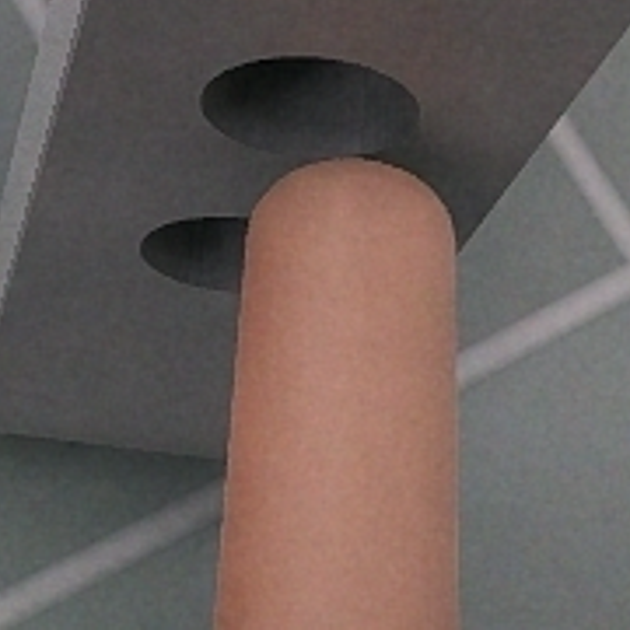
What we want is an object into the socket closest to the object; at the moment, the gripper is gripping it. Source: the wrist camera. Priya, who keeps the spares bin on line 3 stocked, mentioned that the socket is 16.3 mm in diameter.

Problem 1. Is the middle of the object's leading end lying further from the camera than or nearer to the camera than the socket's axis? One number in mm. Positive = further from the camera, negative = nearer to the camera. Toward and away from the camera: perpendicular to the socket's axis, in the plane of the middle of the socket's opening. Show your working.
Leading end at (352, 207), socket at (310, 109)
Gap along the axis ≈ 4.1 mm
Pushed straight in, it lands at (355, 159)
Its miss has a component of 46.4 px further from the camera
Scale that way ≈ 5.89 px/mm
Offset = 46.4 / 5.89 = 7.9 mm
=> 7.9
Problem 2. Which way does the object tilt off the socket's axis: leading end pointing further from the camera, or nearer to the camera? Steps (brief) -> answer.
If it were straight, the object would be seen about 65° from end-on
It's seen about 48° from end-on
Its rear end leans 65 - 48 = 17° nearer to the camera, so its leading end points further from the camera
=> Further
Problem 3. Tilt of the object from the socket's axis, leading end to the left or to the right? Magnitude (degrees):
Left, 1°
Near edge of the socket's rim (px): (312, 56)
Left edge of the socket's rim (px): (200, 102)
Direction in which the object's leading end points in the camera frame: [0.01, -0.67, 0.74]
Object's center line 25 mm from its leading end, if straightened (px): (333, 531)
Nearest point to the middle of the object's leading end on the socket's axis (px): (306, 159)
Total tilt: 17°
